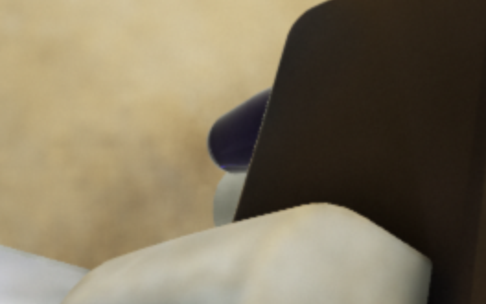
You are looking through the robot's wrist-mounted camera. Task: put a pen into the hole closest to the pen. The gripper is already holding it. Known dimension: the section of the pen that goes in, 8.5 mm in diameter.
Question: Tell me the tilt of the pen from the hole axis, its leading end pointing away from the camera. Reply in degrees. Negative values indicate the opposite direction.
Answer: -1
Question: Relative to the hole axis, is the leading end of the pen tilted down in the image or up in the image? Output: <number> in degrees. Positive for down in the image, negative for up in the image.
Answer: 0
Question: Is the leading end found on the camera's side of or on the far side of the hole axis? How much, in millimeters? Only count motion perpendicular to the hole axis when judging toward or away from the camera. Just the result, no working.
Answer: Camera's side, 4 mm
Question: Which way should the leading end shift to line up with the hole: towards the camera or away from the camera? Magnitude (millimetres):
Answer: Away, 4 mm
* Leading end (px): [222, 148]
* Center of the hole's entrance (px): [253, 217]
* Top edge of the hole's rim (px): [238, 165]
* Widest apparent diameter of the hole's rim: 108 px
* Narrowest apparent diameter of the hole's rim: 77 px
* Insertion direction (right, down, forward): [-0.75, 0.29, 0.60]
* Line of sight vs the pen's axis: 45°
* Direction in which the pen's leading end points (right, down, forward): [-0.76, 0.28, 0.59]
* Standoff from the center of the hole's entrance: 2 mm
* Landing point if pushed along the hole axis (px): [207, 153]
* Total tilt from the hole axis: 1°
